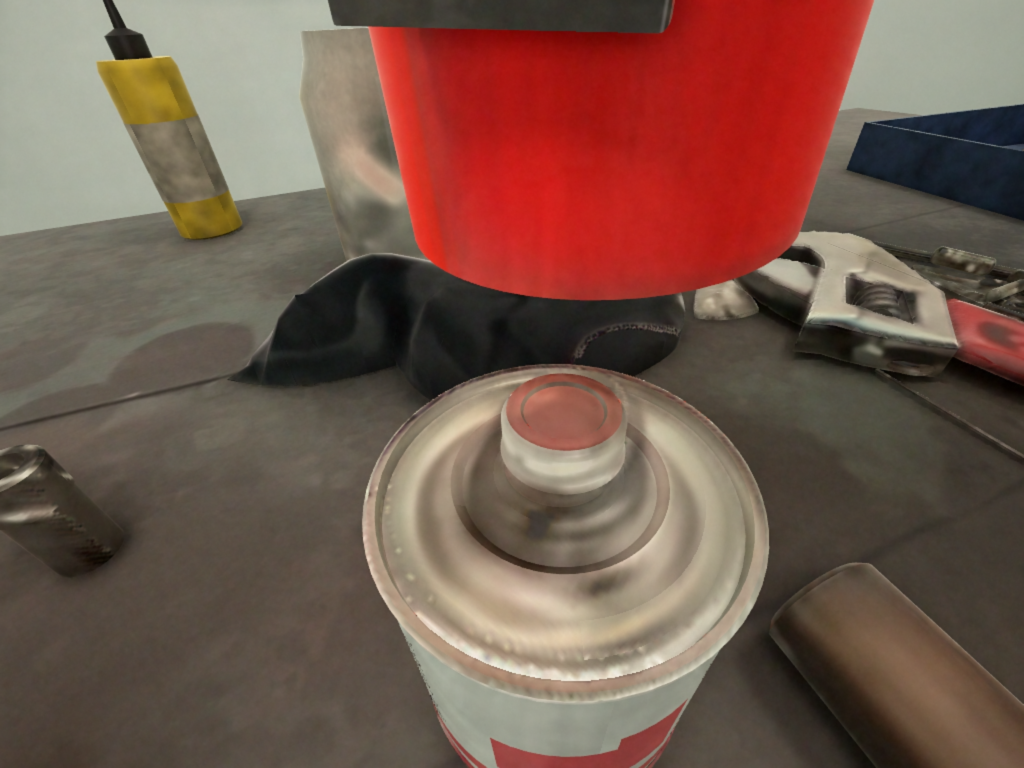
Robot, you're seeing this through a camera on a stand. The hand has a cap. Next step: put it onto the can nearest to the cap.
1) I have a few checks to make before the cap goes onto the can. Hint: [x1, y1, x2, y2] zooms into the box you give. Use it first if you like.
[370, 0, 950, 580]
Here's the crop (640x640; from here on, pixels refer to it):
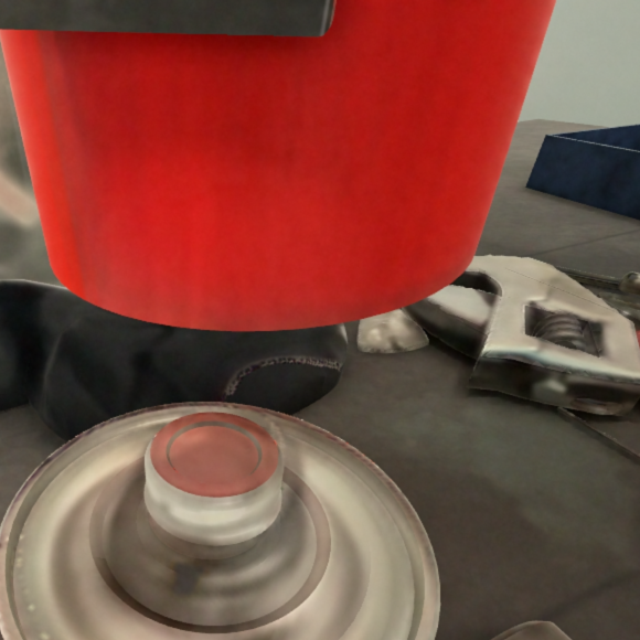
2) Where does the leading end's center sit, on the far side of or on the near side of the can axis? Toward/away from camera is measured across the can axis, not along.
far side
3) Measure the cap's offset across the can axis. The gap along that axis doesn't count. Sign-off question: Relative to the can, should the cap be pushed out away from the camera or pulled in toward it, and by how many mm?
In toward the camera, 14 mm
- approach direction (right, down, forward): [0.04, 0.78, 0.63]
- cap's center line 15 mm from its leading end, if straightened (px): [257, 101]
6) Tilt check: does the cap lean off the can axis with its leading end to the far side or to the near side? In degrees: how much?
2 degrees to the far side
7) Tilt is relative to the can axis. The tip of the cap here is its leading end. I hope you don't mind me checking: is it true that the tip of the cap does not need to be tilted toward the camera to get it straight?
No
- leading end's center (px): [248, 227]
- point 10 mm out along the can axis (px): [215, 398]
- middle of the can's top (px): [213, 450]
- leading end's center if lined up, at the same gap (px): [220, 264]
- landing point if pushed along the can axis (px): [236, 399]
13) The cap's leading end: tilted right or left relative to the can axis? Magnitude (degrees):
2 degrees right
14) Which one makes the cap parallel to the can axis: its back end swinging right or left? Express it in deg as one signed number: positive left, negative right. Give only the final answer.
-2
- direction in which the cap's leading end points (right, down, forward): [0.09, 0.75, 0.65]
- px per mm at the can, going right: 6.4
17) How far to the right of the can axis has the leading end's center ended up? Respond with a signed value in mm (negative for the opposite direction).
3
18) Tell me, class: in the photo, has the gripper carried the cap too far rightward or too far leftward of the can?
It has carried it too far rightward.
